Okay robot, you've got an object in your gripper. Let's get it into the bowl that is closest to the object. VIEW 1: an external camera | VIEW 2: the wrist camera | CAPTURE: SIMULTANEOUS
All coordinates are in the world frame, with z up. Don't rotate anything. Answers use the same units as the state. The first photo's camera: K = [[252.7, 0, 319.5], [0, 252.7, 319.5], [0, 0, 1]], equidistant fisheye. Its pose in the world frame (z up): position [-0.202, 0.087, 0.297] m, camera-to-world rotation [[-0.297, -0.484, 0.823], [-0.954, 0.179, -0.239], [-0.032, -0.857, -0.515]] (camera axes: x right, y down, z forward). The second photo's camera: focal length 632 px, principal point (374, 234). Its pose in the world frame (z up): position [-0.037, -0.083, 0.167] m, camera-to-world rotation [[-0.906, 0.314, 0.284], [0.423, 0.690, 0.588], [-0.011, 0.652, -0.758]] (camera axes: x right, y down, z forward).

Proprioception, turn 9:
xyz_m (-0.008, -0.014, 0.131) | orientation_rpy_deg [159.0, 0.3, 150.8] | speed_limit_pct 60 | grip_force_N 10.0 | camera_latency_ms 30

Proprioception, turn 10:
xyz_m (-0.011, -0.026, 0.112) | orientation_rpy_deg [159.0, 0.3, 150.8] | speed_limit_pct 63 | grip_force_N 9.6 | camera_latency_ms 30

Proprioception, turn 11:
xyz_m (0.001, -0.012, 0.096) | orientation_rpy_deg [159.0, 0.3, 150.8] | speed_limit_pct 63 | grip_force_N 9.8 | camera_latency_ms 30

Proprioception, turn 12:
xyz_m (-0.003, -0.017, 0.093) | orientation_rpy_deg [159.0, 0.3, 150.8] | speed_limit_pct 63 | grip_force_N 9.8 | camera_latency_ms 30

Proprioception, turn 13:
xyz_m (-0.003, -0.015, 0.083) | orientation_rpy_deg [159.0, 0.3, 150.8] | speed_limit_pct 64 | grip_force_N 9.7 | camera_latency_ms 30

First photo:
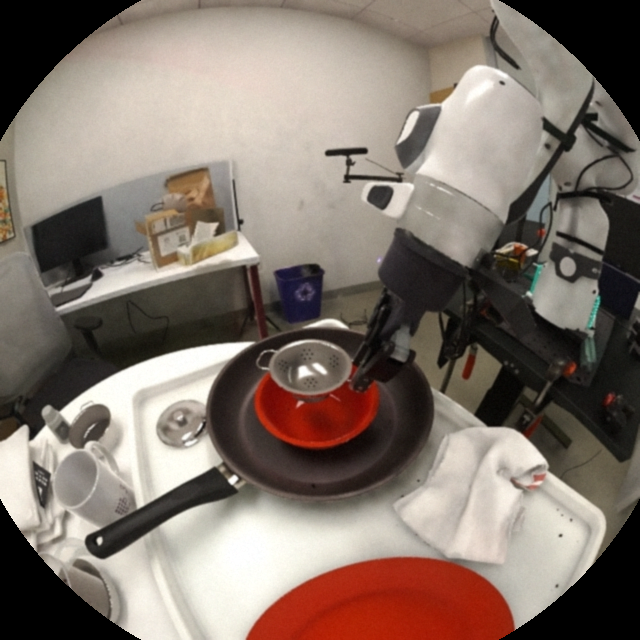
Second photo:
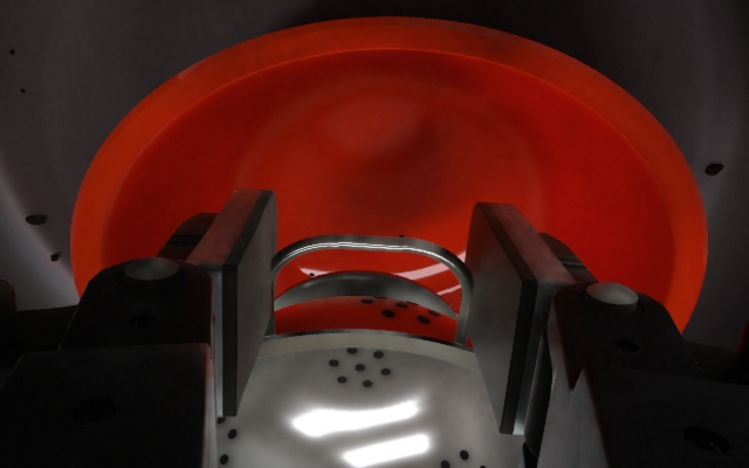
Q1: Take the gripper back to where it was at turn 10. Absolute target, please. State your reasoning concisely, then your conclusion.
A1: Now at (-0.003, -0.015, 0.083)
Move by (-0.008, -0.011, 0.029)
x: -0.003 - 0.008 = -0.011
y: -0.015 - 0.011 = -0.026
z: 0.083 + 0.029 = 0.112
=> (-0.011, -0.026, 0.112)
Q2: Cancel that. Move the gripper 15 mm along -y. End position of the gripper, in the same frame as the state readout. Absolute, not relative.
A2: (-0.003, -0.030, 0.083)
